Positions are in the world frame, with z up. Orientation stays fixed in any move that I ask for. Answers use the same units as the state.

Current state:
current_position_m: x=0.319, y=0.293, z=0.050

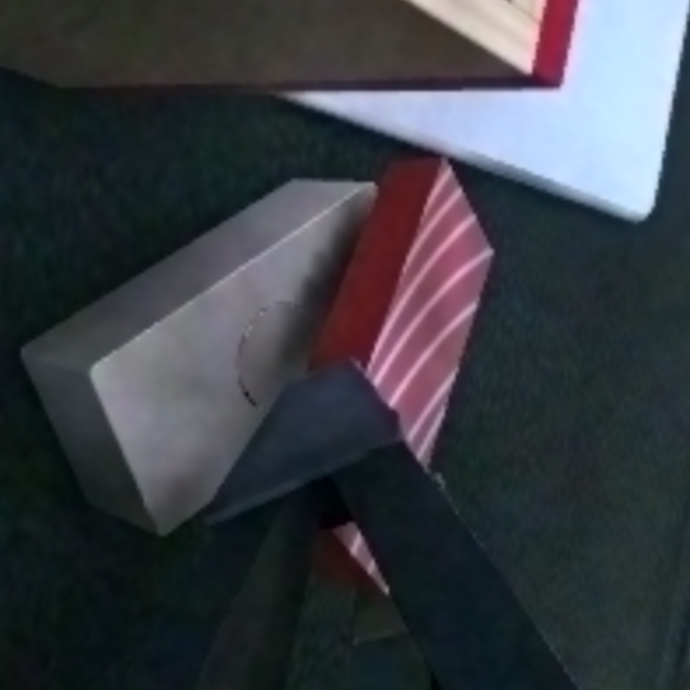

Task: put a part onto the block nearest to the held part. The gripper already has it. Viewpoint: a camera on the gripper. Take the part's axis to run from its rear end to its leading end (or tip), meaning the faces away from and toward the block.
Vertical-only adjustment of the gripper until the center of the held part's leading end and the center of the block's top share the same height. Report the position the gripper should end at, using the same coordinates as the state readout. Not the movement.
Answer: x=0.319, y=0.293, z=0.032

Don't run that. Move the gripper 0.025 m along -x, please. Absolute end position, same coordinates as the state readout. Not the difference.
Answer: x=0.294, y=0.293, z=0.050
